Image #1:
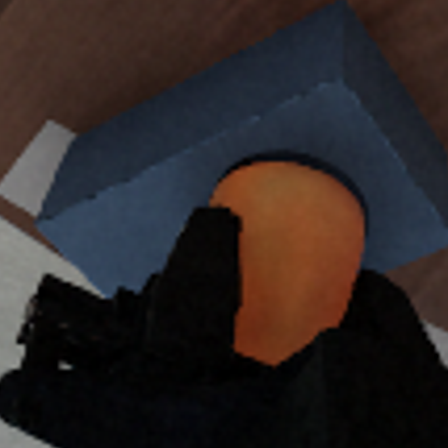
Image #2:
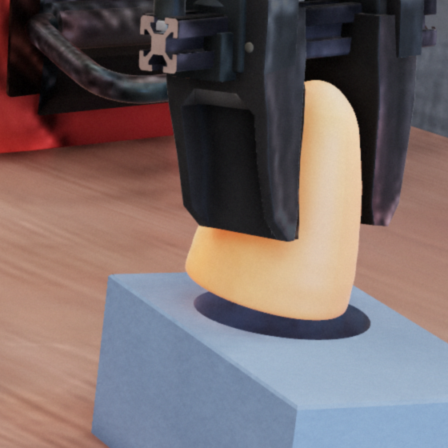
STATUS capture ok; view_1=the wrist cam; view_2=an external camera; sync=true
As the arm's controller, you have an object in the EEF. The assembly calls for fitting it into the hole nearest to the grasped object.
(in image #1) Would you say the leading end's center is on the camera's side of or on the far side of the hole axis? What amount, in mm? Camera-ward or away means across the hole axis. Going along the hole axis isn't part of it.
camera's side, 4.2 mm
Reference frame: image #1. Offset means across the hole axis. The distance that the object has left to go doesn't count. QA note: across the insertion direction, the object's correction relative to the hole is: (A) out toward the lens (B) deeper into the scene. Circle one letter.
B
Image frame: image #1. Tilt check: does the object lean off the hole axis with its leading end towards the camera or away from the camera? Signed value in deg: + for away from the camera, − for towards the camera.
-8
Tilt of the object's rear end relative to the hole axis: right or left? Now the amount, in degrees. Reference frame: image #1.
left, 1°
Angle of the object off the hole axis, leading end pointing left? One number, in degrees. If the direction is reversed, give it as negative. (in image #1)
-1
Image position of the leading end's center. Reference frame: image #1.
(286, 214)
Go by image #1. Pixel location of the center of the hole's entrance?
(288, 215)
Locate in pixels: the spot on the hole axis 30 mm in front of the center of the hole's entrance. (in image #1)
(278, 306)
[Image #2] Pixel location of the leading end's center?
(265, 289)
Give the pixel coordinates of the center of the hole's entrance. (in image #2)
(282, 312)
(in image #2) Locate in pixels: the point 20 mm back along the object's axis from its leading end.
(289, 203)
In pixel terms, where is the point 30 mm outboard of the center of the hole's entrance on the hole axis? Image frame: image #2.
(299, 178)
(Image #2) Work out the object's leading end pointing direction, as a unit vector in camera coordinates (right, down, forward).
[-0.27, 0.91, 0.31]
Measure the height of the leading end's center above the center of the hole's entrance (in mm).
4.7 mm
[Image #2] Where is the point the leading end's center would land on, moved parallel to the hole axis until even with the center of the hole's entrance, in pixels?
(262, 309)
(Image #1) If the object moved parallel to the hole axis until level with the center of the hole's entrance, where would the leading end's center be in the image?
(287, 202)
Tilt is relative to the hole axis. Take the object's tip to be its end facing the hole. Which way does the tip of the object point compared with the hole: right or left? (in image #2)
Left
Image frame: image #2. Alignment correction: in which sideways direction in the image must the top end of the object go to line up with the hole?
Left
